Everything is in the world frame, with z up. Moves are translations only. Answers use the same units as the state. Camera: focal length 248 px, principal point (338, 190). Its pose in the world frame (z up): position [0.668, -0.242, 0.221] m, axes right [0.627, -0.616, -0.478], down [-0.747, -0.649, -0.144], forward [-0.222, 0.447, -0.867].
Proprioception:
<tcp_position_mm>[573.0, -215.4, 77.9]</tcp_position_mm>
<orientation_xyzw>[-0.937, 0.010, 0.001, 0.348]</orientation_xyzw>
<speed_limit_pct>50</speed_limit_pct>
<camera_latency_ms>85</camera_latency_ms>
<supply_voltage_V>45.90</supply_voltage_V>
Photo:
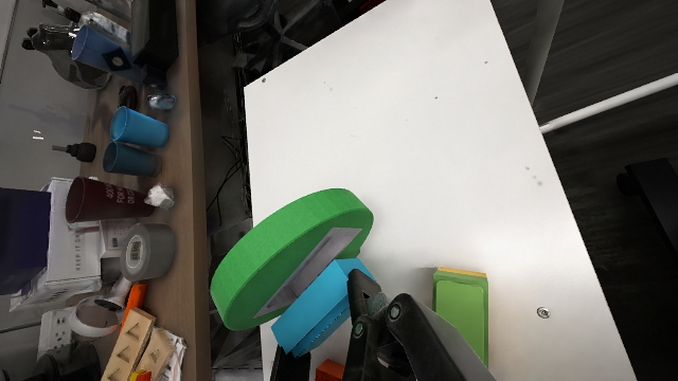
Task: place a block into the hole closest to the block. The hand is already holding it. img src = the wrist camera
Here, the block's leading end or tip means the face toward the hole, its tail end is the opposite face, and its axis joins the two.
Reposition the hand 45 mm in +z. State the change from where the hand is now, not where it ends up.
[0.0, 0.0, 45.0]
